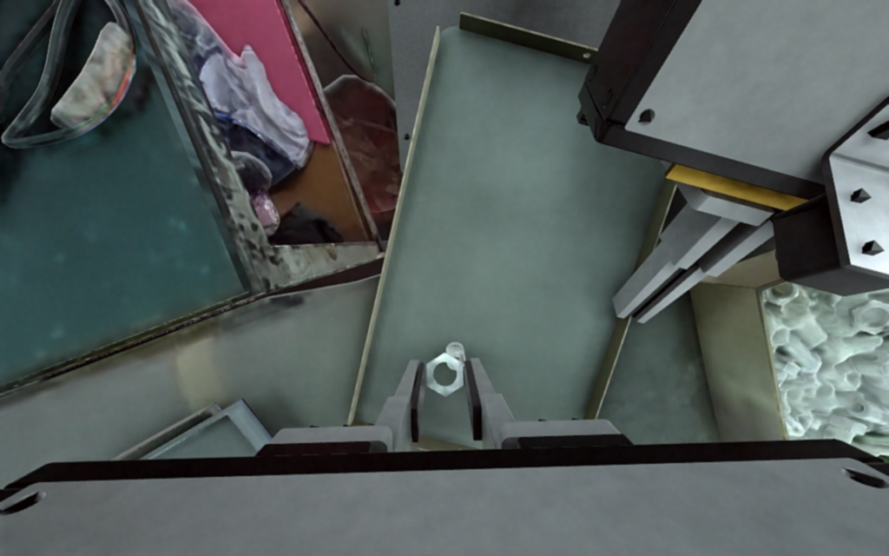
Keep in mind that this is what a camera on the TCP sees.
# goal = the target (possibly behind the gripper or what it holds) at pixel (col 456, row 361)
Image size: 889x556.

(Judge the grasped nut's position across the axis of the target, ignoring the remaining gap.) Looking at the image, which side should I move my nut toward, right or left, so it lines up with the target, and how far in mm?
Right, 6 mm

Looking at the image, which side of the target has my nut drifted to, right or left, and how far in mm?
Left, 6 mm

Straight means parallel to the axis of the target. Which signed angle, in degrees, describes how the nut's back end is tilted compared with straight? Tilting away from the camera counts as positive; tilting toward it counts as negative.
-19°

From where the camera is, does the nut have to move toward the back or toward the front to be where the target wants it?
back

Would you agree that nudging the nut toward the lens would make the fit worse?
Yes
